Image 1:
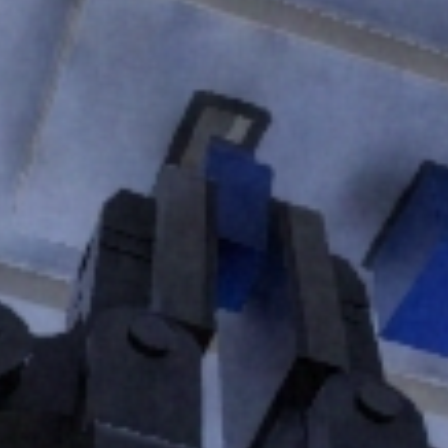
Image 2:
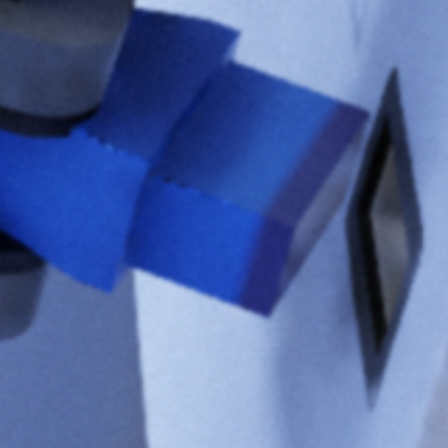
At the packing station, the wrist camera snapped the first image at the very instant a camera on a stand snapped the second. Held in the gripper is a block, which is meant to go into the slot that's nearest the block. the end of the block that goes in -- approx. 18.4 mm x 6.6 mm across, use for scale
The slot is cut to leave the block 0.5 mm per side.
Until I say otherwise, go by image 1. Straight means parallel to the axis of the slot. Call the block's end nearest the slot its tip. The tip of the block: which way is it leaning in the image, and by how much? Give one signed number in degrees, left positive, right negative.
5°
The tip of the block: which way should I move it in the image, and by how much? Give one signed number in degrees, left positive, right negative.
-5°
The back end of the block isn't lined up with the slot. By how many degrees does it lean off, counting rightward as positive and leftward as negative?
+5°
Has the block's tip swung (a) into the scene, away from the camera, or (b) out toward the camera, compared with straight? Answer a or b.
a
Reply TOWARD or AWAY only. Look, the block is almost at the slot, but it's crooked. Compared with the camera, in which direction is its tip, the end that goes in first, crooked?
AWAY
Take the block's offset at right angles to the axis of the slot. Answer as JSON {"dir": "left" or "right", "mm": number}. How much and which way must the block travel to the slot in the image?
{"dir": "left", "mm": 1.0}
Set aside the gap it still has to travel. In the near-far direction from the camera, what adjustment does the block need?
Move it nearer the camera.
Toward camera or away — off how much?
2.8 mm away from the camera.
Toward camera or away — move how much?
2.8 mm toward the camera.
